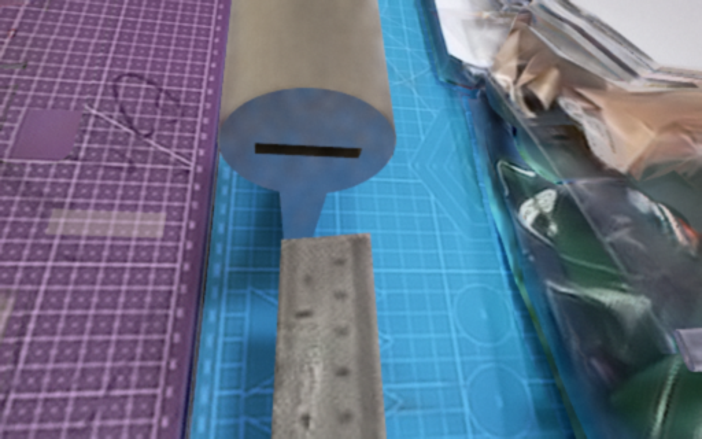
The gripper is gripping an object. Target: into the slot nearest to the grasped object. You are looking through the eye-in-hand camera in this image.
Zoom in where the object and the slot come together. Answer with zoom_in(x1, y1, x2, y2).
zoom_in(90, 10, 480, 400)
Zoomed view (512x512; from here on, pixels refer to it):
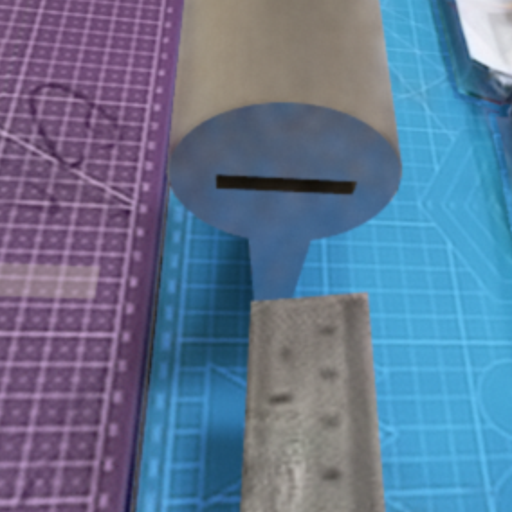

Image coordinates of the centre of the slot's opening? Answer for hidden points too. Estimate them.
(287,185)

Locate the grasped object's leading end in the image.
(309,298)

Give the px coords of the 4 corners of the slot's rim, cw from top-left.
(215,174), (357,181), (353,194), (216,188)

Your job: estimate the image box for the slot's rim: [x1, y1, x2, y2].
[215, 174, 357, 194]

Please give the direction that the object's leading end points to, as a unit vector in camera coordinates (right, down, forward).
[-0.04, -0.85, 0.53]

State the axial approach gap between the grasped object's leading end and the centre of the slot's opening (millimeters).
20.2 mm

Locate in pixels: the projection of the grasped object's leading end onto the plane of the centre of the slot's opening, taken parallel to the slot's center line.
(306,221)

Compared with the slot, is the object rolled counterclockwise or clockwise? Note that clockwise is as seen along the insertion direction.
Counterclockwise

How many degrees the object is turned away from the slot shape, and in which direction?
14.2° counterclockwise

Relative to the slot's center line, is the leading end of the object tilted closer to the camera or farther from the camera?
Farther

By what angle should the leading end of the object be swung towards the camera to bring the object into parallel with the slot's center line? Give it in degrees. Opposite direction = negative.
5.1

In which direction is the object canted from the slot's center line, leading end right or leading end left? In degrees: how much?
Right, 1.2 deg

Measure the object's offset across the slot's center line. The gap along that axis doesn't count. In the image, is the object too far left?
No

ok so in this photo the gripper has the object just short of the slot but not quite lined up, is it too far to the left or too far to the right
too far to the right

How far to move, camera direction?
14.7 mm toward the camera.

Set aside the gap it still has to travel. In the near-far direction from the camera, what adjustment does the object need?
Move it nearer the camera.
